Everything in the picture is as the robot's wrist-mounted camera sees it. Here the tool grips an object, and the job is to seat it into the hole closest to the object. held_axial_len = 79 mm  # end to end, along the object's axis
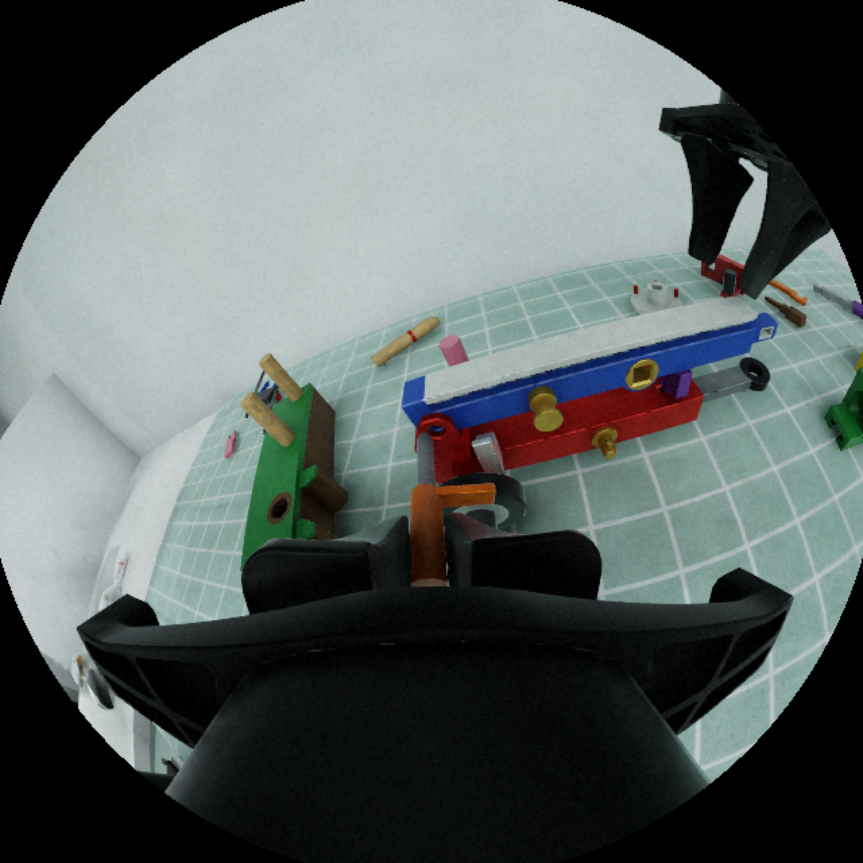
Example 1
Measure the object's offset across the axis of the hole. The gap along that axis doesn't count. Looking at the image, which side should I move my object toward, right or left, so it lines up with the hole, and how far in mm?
Right, 6 mm

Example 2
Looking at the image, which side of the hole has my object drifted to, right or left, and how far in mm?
Left, 6 mm

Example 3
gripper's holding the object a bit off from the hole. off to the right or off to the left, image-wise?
to the left

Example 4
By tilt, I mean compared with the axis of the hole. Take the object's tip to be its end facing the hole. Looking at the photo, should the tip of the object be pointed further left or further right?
It should be pointed further right.

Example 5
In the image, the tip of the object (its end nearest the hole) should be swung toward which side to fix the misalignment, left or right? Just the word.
right

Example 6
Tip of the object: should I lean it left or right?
Right.

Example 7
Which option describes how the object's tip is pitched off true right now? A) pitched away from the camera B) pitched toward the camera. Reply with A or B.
A
